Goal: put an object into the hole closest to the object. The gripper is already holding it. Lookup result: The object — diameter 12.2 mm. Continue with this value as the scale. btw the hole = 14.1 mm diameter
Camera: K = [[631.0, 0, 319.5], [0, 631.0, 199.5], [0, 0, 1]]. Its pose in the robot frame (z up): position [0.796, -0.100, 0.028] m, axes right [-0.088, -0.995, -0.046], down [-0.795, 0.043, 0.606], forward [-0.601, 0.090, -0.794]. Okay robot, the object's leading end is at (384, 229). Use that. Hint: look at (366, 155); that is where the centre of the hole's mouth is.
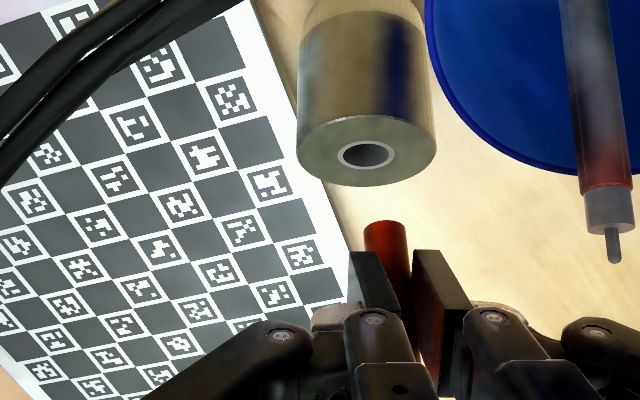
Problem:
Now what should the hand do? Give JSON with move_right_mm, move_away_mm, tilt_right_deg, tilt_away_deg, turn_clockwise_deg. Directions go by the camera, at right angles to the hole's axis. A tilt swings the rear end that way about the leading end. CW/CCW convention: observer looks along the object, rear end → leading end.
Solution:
{"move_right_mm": -4.5, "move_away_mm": 0.0, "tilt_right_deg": -2, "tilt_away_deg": 4, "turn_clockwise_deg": 0}

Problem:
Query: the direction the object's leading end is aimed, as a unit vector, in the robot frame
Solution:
[0.39, 0.04, -0.92]

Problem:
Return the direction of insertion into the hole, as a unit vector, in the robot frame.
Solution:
[0.45, 0.00, -0.89]

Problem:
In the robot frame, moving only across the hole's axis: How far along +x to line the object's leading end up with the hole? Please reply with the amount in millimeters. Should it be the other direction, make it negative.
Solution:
0

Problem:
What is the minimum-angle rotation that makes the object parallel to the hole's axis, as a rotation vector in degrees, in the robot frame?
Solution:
[-2, -4, -1]

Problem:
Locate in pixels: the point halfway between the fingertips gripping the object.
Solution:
(392, 288)

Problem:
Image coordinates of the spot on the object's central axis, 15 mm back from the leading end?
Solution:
(388, 277)

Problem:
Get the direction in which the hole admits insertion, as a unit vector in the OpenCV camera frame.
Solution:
[0.00, -0.90, 0.44]

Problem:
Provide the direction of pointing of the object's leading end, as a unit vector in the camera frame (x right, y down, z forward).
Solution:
[-0.03, -0.86, 0.50]

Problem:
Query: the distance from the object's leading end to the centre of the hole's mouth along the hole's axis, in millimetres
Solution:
25 mm

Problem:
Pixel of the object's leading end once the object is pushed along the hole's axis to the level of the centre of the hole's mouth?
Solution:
(380, 154)
